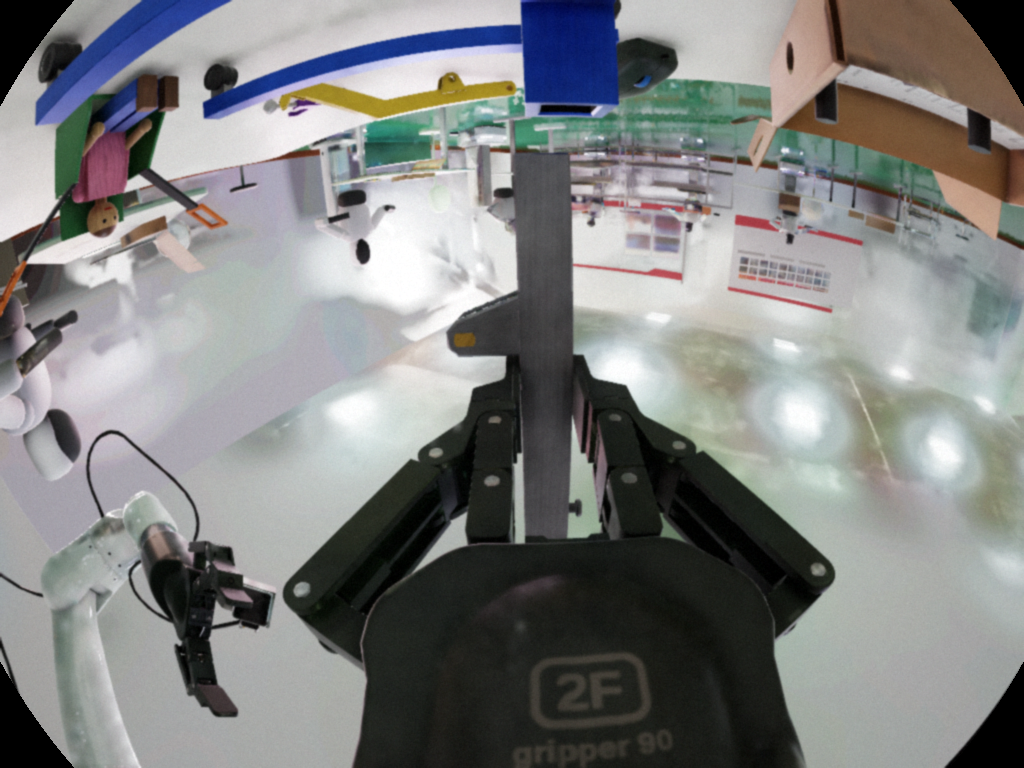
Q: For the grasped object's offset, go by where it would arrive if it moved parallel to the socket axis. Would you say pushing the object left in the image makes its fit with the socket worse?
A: Yes
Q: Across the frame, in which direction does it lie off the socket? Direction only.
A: left
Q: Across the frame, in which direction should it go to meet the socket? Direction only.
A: right
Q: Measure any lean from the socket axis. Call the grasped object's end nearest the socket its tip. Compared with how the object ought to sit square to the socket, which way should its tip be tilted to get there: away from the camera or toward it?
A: Toward it
